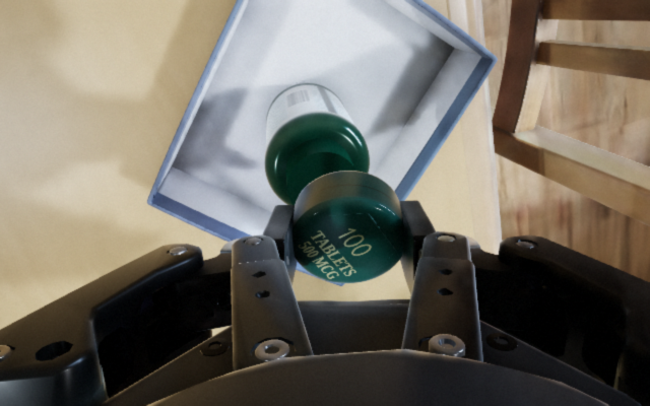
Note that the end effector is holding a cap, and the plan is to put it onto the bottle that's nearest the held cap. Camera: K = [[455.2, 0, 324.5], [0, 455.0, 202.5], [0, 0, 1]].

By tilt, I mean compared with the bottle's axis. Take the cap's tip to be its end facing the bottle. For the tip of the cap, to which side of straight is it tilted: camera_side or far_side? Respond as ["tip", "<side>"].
["tip", "camera_side"]
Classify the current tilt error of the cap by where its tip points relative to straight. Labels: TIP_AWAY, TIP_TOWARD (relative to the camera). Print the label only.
TIP_TOWARD
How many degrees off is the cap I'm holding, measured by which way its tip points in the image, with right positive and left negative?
9°
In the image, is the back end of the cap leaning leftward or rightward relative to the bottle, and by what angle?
Leftward, 9°
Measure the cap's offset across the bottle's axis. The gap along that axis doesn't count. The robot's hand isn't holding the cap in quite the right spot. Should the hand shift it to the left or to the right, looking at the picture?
It should shift it to the left.
